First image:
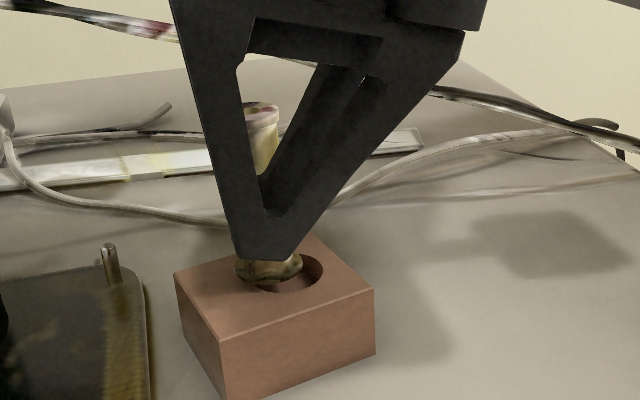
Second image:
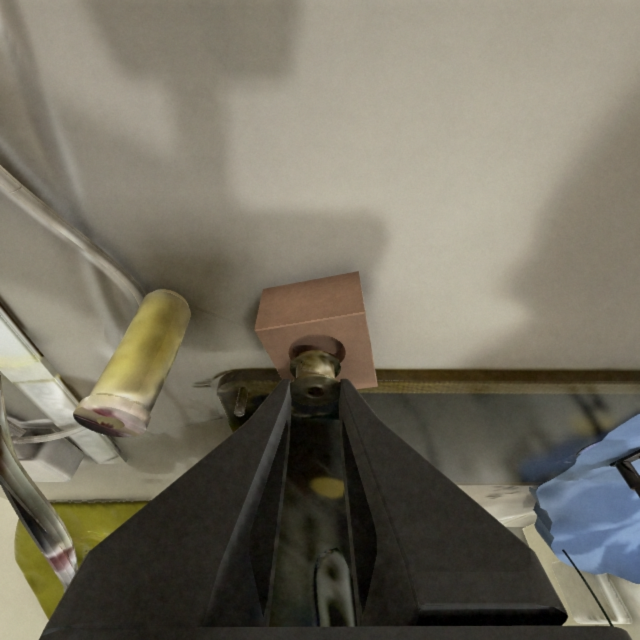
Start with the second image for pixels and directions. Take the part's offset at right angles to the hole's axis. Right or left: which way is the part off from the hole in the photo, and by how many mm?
Left, 1 mm
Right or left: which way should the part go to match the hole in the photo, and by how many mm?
Right, 1 mm
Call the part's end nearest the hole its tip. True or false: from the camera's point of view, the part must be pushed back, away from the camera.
False
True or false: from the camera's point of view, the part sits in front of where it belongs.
False
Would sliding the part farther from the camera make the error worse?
Yes
